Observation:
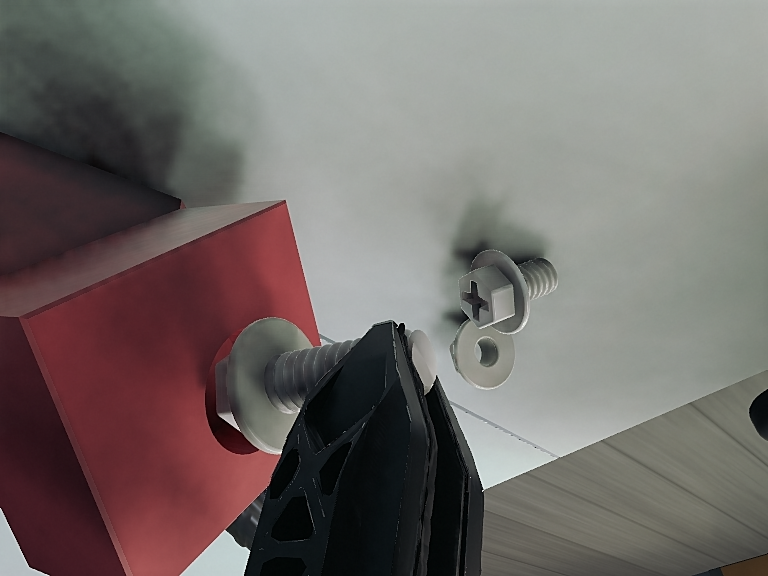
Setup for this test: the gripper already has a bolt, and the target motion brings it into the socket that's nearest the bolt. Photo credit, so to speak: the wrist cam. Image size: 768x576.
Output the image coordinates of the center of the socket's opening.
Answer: (253, 389)
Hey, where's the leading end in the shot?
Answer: (243, 390)
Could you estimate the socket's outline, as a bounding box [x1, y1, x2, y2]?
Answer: [205, 325, 293, 454]
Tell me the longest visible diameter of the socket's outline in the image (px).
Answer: 131 px
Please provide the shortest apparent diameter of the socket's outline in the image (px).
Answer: 87 px
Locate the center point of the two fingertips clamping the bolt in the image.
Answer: (406, 349)
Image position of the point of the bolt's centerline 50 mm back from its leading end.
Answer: (409, 363)
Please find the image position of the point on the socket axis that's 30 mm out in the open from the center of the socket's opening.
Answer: (341, 399)
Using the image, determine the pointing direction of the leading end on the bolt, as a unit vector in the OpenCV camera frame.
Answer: [-0.85, 0.20, 0.49]
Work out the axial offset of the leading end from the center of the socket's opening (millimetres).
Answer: 5.7 mm
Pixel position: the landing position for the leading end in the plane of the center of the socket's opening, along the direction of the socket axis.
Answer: (227, 388)
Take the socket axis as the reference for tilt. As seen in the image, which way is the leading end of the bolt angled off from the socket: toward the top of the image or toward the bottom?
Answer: bottom
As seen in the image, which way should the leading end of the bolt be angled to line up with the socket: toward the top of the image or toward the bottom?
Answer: top
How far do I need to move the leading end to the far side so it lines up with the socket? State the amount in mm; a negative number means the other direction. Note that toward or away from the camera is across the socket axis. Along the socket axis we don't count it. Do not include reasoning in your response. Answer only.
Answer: +10.0
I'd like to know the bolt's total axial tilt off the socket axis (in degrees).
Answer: 12 degrees
